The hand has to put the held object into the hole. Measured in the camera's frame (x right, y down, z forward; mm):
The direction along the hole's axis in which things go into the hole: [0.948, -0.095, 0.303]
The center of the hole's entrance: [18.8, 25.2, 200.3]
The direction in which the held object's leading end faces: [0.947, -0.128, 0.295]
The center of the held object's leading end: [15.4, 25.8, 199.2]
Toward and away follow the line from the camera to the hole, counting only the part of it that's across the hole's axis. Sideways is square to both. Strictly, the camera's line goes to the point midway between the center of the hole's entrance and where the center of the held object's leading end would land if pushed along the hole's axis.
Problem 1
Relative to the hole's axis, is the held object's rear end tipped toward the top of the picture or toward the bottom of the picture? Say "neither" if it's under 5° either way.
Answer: neither
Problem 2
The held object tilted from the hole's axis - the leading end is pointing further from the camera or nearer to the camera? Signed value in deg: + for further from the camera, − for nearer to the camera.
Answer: -1
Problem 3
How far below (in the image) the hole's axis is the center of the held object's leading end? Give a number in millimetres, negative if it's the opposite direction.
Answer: 0.3
